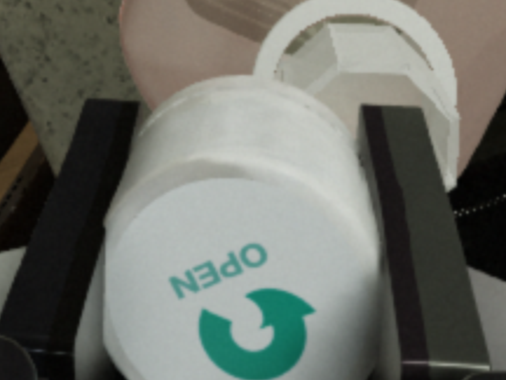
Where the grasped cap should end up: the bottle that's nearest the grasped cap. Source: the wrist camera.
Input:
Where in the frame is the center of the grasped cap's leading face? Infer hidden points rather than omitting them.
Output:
(246,193)

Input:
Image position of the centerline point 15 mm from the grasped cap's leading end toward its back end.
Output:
(243,262)

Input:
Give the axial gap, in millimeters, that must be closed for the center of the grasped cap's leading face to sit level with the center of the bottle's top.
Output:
9.5 mm

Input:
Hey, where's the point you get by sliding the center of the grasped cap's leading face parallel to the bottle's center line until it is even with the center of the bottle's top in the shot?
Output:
(248,158)
